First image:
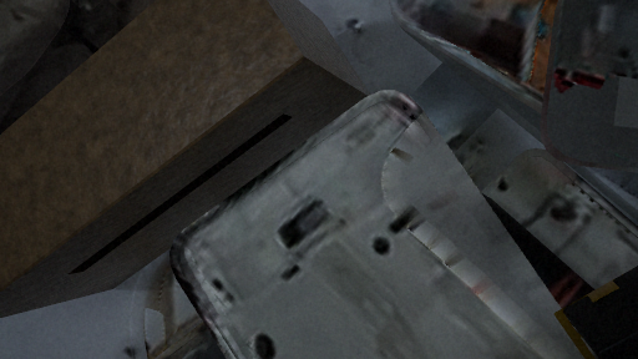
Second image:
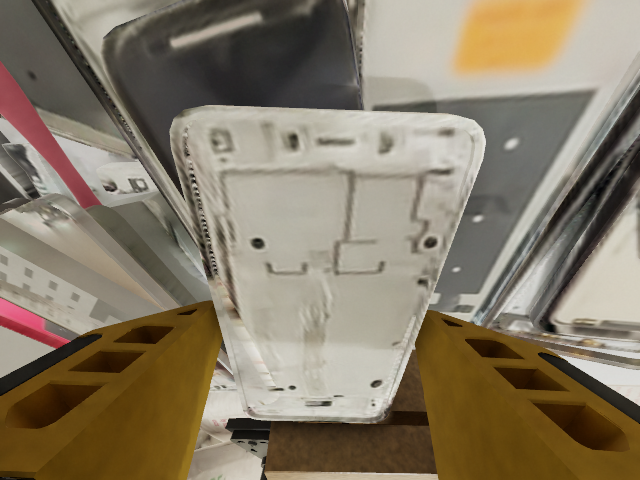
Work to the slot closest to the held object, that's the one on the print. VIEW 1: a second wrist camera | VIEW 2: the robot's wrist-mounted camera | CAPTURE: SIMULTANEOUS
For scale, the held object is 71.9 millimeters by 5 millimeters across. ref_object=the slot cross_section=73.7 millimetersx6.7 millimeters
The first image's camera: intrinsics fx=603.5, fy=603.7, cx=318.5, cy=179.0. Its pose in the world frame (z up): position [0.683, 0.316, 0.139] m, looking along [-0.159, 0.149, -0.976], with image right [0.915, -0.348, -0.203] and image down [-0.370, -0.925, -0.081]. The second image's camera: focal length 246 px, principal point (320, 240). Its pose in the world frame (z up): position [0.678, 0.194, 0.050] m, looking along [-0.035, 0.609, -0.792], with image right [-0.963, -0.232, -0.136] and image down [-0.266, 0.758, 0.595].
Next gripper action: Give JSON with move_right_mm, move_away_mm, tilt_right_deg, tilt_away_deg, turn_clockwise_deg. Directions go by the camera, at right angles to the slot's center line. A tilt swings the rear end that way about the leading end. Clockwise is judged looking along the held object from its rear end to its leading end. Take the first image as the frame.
{"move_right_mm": -24.5, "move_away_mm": 13.3, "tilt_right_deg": -2, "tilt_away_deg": -5, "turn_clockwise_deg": 0}
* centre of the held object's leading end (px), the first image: (273, 166)
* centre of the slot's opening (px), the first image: (175, 199)
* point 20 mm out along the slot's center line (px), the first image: (213, 266)
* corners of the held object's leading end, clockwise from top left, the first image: (168, 240), (382, 84), (385, 86), (178, 237)
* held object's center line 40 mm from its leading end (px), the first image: (367, 309)
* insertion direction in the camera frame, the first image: [-0.52, -0.83, 0.18]
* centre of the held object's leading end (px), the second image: (315, 416)
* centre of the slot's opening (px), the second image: (364, 417)
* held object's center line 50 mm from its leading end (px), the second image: (317, 359)
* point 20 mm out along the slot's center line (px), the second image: (370, 403)
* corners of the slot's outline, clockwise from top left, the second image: (299, 408), (428, 411), (432, 425), (298, 423)
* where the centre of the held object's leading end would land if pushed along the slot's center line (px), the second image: (315, 422)
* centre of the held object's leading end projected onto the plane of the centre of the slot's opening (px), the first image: (254, 136)
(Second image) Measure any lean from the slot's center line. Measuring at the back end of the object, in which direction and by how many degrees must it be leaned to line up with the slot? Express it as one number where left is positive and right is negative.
-2°
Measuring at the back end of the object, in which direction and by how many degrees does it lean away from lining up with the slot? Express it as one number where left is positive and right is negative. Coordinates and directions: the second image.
+2°
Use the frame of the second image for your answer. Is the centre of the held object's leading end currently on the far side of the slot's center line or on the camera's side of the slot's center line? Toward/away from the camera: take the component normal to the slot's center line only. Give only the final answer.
camera's side
